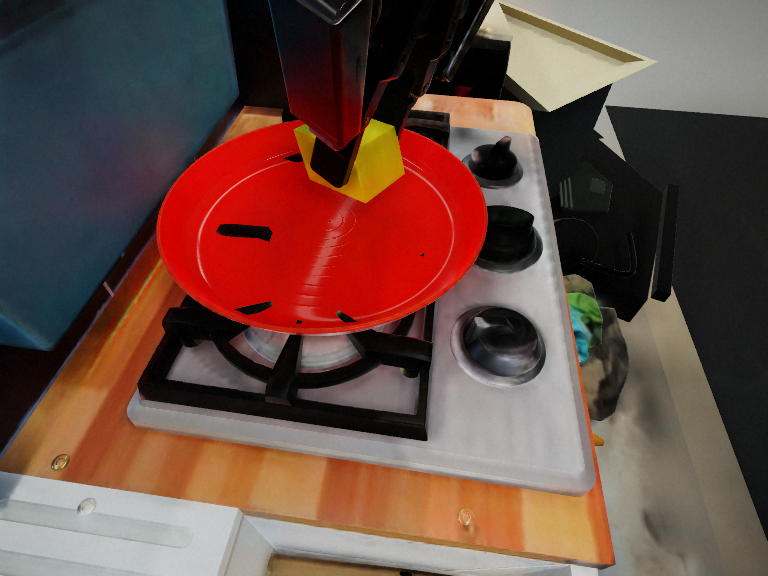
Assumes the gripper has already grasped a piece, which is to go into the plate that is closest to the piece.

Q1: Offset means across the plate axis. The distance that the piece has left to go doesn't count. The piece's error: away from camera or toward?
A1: Away from the camera.

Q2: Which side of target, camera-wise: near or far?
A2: Far.

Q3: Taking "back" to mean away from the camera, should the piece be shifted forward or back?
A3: forward

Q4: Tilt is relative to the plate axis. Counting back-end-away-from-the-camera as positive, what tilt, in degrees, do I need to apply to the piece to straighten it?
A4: -5 degrees

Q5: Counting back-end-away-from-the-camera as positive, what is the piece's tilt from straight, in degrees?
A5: 5 degrees

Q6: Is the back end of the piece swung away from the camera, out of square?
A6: Yes

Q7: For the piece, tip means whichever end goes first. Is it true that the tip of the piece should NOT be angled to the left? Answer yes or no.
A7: yes

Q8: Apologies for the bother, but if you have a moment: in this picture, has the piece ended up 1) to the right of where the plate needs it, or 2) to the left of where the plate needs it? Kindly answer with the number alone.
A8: 1

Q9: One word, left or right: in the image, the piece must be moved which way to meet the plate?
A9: left
